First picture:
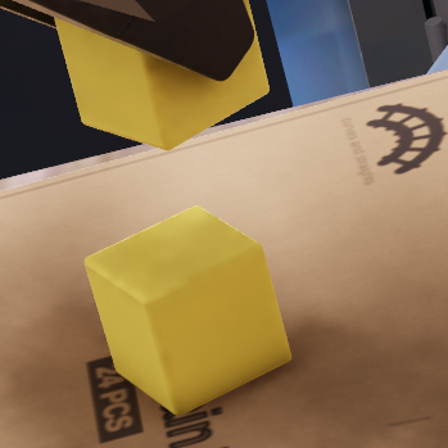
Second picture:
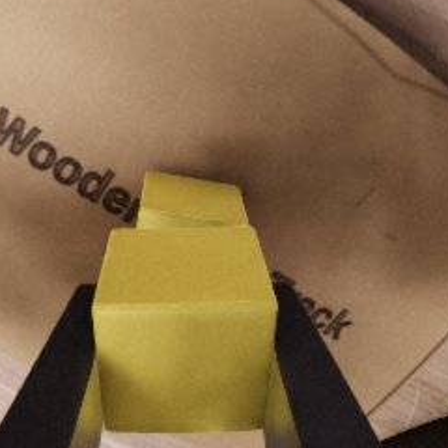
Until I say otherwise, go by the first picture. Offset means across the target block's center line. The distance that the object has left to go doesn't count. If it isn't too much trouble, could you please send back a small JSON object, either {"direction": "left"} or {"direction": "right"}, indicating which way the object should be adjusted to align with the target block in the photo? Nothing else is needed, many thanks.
{"direction": "left"}
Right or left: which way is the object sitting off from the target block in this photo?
right
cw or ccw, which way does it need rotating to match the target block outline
cw
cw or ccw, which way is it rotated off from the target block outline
ccw
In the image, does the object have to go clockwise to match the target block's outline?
Yes.
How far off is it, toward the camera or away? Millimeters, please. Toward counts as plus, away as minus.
-5.7 mm
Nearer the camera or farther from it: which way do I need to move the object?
Nearer the camera.
